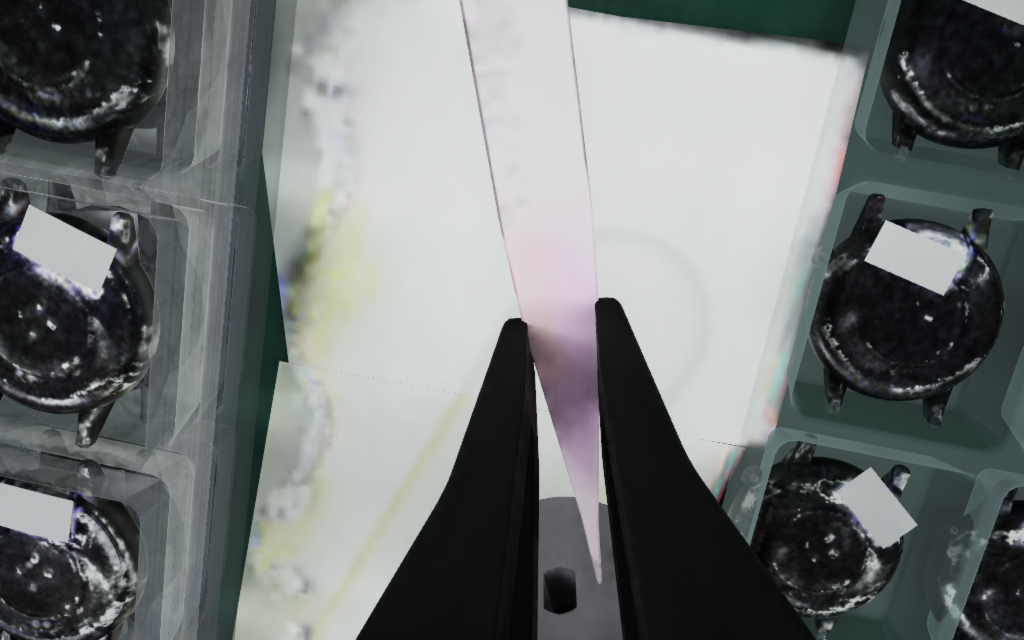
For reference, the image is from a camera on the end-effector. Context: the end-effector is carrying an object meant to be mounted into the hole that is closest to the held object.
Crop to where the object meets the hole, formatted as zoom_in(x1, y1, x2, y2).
zoom_in(520, 440, 690, 610)
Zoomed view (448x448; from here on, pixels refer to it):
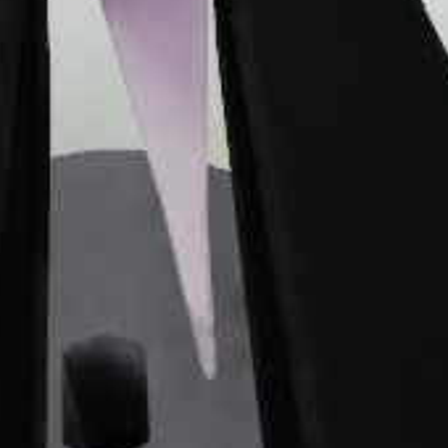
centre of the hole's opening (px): (104, 395)
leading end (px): (207, 343)
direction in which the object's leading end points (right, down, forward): [0.15, 0.73, 0.67]
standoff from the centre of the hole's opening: 2.0 mm
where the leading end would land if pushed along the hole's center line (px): (209, 355)
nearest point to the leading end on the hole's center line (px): (101, 384)
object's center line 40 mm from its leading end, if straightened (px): (161, 58)
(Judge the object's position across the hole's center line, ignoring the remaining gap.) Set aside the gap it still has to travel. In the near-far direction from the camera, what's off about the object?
It's too far from the camera.
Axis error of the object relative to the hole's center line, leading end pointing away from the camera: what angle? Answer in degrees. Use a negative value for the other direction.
-4
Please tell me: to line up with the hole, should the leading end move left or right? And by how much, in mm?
left, 8.7 mm
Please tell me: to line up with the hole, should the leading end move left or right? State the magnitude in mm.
left, 8.7 mm
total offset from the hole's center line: 8.8 mm
